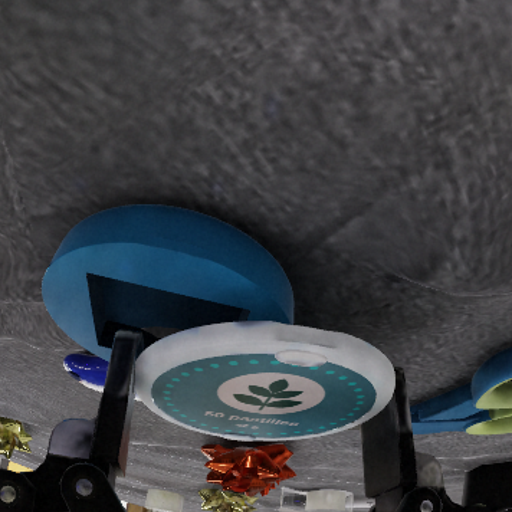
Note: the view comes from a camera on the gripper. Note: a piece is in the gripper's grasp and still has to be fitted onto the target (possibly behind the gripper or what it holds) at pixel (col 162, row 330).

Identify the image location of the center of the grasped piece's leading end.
[263, 389]

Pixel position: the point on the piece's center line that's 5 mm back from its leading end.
[263, 404]

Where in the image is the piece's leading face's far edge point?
[245, 428]

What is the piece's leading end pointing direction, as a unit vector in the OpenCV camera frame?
[0.04, -0.81, 0.59]

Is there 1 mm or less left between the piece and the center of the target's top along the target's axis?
no

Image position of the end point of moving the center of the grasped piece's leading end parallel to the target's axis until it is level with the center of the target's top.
[267, 357]

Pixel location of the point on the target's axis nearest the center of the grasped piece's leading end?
[154, 362]

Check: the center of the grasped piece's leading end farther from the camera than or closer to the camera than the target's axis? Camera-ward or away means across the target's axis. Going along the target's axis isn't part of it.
farther

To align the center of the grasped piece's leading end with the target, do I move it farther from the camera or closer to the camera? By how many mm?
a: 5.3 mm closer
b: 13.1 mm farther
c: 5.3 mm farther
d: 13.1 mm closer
a

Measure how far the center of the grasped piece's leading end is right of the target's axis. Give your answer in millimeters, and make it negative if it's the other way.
33.0

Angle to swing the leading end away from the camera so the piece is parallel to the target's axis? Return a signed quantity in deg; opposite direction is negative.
-1

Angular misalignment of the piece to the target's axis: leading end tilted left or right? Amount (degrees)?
4 deg left

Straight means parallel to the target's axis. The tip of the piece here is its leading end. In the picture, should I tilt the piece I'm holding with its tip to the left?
No
